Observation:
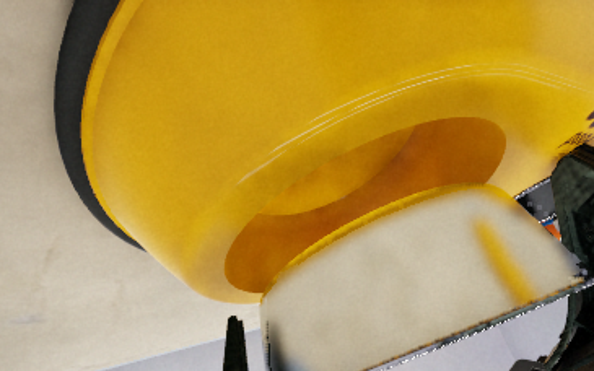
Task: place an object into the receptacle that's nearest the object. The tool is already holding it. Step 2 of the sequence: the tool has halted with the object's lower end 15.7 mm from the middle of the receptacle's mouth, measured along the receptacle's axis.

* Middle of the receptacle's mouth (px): (359, 232)
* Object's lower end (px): (370, 256)
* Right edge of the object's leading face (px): (486, 200)
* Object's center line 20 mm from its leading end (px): (390, 299)
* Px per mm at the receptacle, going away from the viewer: 0.7
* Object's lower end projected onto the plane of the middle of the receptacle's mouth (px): (355, 224)
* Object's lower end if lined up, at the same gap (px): (372, 262)

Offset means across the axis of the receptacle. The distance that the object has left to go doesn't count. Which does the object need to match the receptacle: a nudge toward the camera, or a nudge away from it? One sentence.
It needs a nudge away from the camera.

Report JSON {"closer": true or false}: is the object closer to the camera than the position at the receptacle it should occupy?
{"closer": true}
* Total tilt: 0.5°
